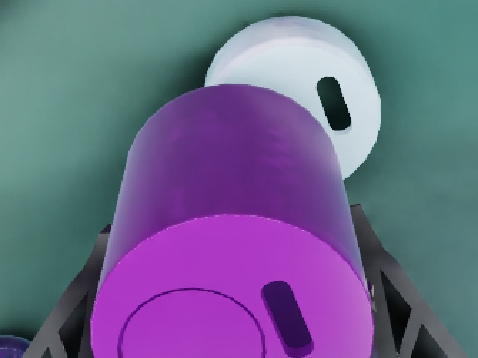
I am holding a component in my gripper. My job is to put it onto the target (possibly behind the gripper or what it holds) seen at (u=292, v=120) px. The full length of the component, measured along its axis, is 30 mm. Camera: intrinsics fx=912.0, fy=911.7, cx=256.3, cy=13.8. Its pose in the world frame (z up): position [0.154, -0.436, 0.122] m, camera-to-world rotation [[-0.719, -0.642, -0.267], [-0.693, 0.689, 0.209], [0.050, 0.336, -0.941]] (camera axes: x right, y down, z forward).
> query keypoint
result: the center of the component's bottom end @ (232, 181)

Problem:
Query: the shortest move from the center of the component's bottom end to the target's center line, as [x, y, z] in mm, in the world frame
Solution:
[-0.8, -10.4, 0.0]

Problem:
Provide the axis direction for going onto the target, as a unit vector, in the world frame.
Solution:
[0.00, 0.00, -1.00]
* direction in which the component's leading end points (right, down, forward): [-0.02, -0.33, 0.94]
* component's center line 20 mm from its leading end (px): (232, 275)

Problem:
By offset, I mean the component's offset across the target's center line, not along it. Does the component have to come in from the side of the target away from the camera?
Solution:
Yes

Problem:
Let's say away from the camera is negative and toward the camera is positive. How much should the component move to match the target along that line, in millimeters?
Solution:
+6.1 mm

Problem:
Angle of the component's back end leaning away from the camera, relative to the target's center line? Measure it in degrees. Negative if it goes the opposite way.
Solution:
-1

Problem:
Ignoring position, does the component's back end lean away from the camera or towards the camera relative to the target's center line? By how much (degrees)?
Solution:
1° towards
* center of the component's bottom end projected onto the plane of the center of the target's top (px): (232, 169)

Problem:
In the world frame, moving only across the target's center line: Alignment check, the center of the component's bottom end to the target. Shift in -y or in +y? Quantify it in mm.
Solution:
10.4 mm -y

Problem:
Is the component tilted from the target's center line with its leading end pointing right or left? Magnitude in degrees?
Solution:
1° right
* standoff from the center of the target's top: 3.0 mm
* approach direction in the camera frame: [-0.05, -0.34, 0.94]
